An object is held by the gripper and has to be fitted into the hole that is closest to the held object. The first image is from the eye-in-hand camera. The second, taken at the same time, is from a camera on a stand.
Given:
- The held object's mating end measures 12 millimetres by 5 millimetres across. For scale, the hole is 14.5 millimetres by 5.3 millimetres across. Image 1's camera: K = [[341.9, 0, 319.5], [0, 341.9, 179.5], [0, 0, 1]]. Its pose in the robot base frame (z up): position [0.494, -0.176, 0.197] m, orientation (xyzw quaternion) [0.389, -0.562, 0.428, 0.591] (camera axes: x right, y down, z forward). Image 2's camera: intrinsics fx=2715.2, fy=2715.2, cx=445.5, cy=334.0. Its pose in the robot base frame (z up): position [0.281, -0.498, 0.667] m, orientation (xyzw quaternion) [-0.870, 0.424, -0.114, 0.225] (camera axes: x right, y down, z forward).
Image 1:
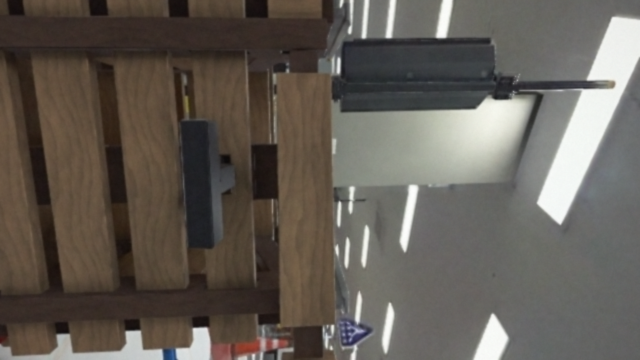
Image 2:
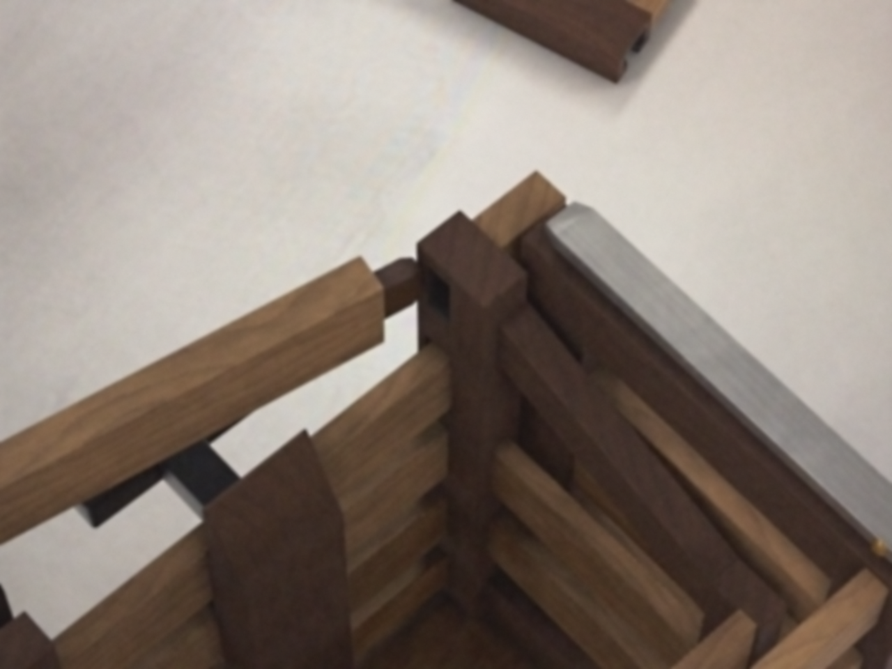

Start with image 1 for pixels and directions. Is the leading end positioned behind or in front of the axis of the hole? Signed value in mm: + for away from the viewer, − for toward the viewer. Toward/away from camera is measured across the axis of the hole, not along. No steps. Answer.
-5
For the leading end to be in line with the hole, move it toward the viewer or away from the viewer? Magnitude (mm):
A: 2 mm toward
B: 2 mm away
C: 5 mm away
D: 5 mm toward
C
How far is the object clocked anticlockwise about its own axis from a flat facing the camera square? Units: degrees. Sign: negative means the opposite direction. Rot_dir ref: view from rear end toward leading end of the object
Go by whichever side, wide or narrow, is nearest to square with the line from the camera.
-1
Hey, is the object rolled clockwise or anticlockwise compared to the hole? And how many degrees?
0 degrees
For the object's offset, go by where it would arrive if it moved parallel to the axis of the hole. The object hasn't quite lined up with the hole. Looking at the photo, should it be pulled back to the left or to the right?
It should be pulled back to the left.
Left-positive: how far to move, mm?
2 mm
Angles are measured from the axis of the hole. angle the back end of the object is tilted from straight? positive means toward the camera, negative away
+11°
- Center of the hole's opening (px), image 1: (298, 52)
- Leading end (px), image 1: (303, 51)
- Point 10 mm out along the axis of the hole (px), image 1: (299, 76)
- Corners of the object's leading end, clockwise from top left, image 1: (289, 49), (317, 49), (316, 53), (289, 53)
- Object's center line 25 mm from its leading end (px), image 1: (304, 111)
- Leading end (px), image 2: (417, 275)
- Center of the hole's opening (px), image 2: (438, 295)
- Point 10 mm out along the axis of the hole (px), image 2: (401, 324)
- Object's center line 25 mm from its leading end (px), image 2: (308, 332)
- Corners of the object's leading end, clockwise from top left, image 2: (411, 253), (423, 269), (423, 298), (412, 282)
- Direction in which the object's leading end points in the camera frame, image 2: [0.85, -0.45, 0.26]
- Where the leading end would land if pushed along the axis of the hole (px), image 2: (420, 273)
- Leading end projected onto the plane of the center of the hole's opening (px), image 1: (303, 49)
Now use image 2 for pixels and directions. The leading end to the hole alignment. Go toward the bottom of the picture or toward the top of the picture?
Down
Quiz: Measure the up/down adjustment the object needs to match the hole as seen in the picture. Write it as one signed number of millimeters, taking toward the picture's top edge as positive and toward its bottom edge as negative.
-6 mm
